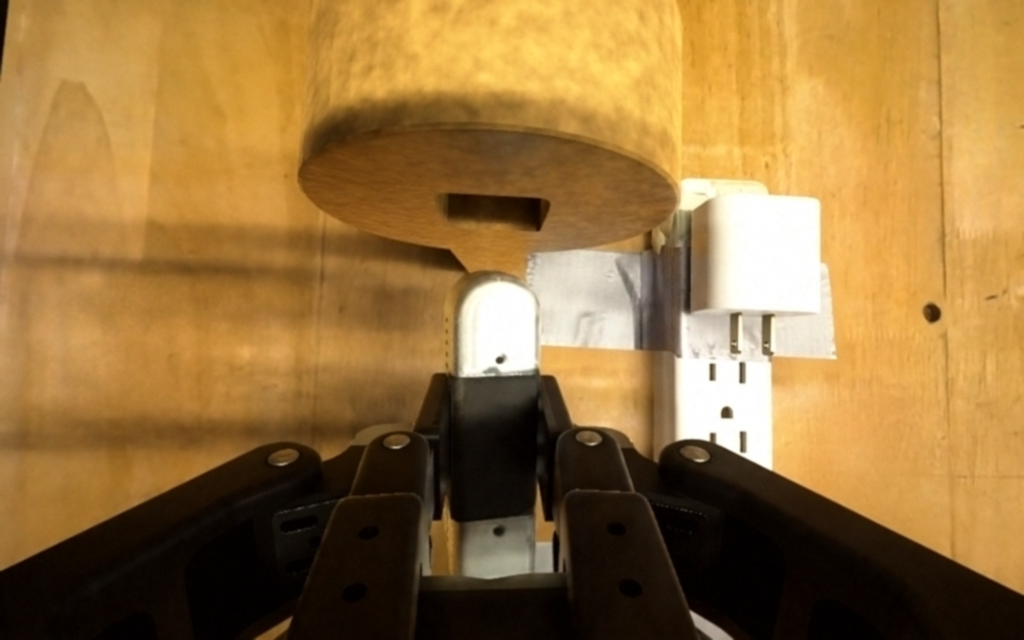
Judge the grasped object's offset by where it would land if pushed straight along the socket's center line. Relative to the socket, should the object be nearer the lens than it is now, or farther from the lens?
Nearer
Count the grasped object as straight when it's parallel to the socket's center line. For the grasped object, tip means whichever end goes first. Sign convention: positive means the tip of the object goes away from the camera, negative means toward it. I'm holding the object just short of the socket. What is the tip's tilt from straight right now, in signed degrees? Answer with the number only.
-11
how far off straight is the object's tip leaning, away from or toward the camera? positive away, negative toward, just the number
-11°
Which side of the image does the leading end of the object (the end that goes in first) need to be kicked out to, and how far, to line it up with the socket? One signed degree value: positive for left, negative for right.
-2°
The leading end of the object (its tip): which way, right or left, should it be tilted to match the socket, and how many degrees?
Right, 2°
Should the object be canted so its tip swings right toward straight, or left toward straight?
Right
